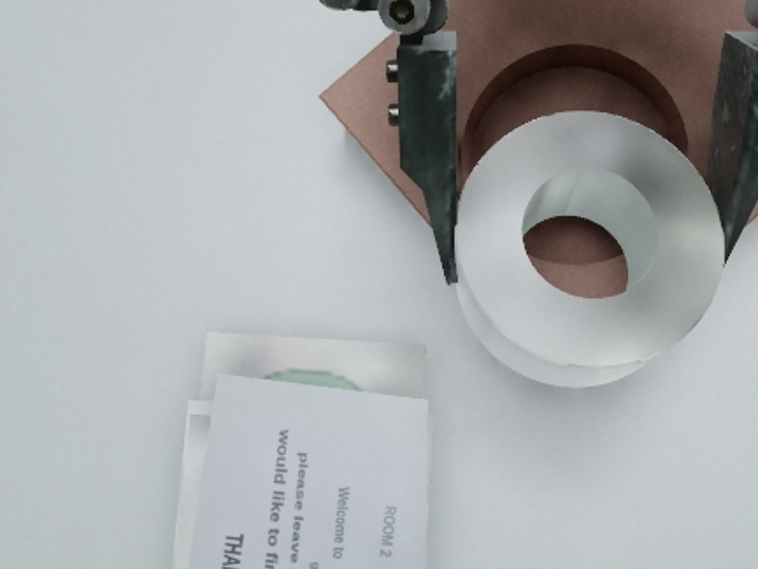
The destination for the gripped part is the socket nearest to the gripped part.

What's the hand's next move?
Swing the gripped part's top 6 degrees to the left and 12 degrees toward the bottom of the picture, pivoting on its lower end. Move the gripped part 1.8 mm to the right and 34.7 mm toward the top of the picture. Then slide it straight in.
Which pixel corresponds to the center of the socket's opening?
(573, 152)
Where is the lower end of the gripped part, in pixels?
(570, 270)
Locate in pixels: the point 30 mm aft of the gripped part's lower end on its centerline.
(588, 235)
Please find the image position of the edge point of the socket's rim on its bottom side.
(575, 265)
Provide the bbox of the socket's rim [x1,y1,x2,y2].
[461, 44, 688, 264]
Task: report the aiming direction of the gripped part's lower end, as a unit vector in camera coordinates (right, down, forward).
[-0.03, 0.35, 0.94]
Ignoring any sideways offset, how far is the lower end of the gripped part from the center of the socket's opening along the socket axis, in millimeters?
Can't tell exactly from nearly end-on: about 0 to 20 mm. A side view would settle it.
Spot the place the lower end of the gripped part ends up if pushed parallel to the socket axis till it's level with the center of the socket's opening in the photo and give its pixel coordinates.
(569, 272)
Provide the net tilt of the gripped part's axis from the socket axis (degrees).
14 degrees
